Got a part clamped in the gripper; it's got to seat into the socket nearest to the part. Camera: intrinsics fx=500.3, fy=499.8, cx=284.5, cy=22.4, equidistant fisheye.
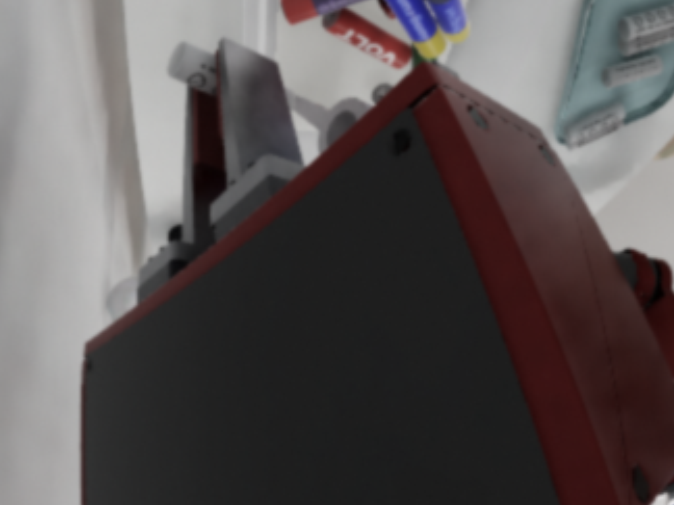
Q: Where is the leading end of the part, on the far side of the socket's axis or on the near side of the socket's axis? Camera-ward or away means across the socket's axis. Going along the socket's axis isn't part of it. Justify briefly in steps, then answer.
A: Leading end at (288, 106), socket at (341, 131)
Gap along the axis ≈ 33.7 mm
Pushed straight in, it lands at (350, 131)
Its miss has a component of 8.2 px to the near side
Scale that way ≈ 1.42 px/mm
Offset = 8.2 / 1.42 = 5.8 mm
Final answer: Near side
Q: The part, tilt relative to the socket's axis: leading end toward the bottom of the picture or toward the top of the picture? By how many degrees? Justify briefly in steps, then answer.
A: Leading end at (288, 106)
50 mm back along its center line: (175, 58)
If it were straight, that would be at (175, 59)
The difference has a component of 1.3 px toward the top of the picture
At about 2.83 px/mm, that's 1.3 / 2.83 = 0.5 mm
Its back end leans asin(0.5 / 50) = 1° that way, so its leading end points toward the bottom of the picture
Final answer: 1° down
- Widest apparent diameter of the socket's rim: 45 px
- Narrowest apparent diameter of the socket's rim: 28 px
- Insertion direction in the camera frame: [0.80, 0.40, 0.45]
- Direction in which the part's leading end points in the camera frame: [0.79, 0.41, 0.45]
